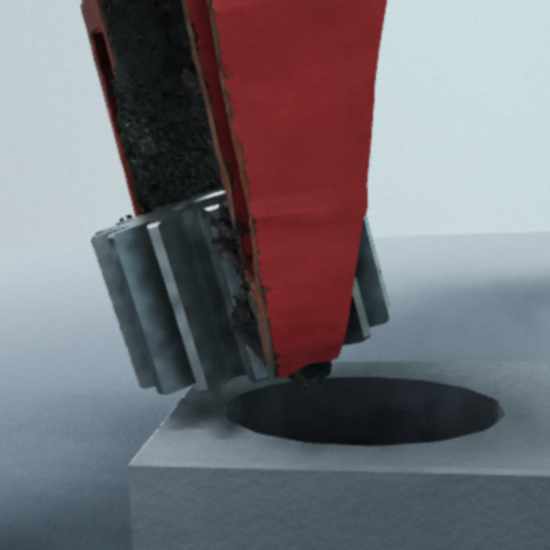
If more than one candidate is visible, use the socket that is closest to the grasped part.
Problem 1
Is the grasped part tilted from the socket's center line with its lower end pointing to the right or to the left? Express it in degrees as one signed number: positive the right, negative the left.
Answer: 14
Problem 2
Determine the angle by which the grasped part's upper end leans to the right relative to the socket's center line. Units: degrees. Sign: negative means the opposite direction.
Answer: -14
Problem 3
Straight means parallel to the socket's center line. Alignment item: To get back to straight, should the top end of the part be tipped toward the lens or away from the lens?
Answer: The top end should be tipped 4° away from the lens.
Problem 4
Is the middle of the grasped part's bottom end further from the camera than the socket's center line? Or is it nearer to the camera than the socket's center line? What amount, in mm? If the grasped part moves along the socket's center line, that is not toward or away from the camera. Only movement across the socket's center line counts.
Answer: Further, 0.1 mm
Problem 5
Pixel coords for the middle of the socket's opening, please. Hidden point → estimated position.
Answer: [359, 406]
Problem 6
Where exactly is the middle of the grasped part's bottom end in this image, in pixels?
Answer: [261, 345]
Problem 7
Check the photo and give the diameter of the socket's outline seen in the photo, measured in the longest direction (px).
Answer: 277 px
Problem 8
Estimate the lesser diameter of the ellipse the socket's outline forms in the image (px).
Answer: 68 px
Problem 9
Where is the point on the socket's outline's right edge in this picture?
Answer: [502, 405]
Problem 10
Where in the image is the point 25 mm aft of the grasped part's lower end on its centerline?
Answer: [218, 197]
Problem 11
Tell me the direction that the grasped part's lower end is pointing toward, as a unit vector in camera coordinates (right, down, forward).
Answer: [0.30, 0.93, 0.22]
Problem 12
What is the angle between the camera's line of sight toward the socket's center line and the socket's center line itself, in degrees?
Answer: 75 deg
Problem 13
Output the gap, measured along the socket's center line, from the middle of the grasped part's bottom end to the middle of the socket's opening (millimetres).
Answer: 10.4 mm
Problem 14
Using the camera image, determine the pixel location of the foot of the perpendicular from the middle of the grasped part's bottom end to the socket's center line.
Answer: [358, 343]
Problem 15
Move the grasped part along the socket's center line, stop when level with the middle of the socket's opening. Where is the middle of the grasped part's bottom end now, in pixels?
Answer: [263, 406]
